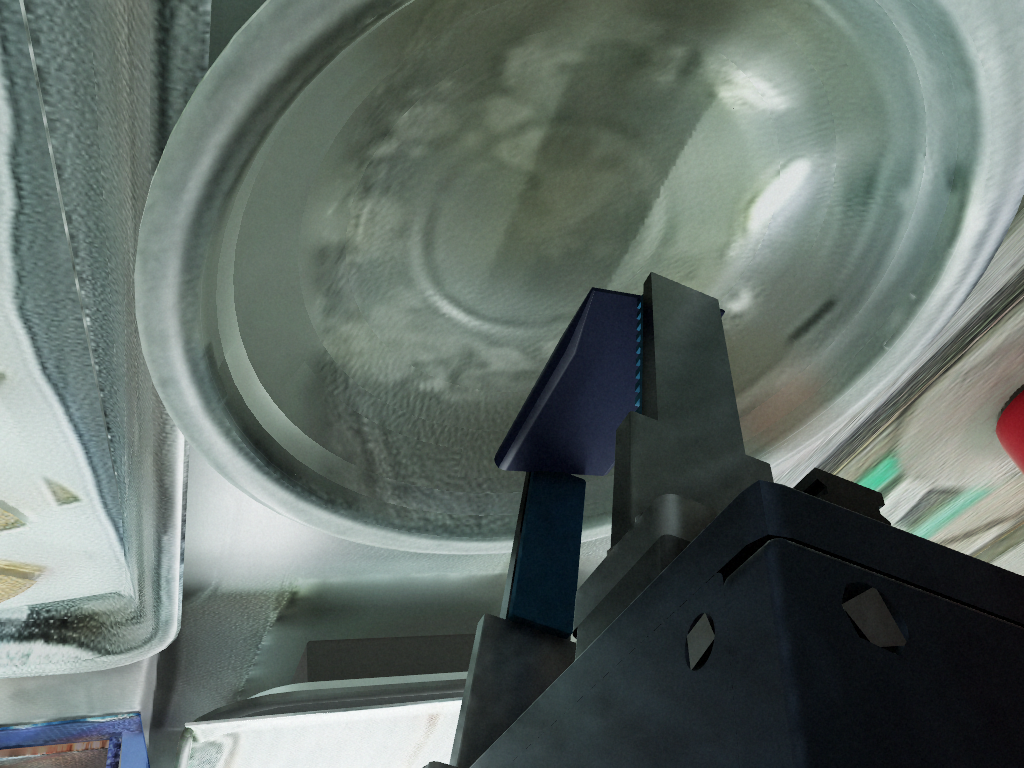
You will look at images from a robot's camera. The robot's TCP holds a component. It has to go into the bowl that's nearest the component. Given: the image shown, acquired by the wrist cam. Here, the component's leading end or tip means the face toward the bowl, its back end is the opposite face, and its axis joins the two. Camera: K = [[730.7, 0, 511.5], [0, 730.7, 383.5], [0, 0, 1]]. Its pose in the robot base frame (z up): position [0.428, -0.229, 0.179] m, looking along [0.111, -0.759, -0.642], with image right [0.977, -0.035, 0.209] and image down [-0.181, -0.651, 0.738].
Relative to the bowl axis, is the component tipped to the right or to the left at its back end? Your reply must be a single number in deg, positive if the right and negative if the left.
-1
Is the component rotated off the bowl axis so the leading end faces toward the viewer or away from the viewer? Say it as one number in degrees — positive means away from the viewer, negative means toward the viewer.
0
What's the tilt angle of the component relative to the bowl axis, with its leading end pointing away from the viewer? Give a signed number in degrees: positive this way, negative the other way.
0
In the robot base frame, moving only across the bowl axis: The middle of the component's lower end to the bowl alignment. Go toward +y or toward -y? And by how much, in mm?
17 mm +y
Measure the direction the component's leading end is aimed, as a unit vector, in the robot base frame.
[0.02, 0.01, -1.00]
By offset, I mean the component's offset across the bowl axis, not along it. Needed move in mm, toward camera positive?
15 mm
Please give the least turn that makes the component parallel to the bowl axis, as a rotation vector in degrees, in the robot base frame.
[0, 1, 0]
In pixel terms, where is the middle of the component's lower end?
(592, 391)
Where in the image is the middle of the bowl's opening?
(609, 336)
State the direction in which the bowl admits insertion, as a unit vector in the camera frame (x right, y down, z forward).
[-0.21, -0.74, 0.64]
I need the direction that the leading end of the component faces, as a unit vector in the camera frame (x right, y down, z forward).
[-0.19, -0.75, 0.64]
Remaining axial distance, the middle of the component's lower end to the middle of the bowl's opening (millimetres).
2 mm
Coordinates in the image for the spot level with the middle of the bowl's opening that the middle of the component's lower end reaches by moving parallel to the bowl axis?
(590, 384)
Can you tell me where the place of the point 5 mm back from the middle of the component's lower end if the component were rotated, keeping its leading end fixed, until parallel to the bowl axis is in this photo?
(597, 405)
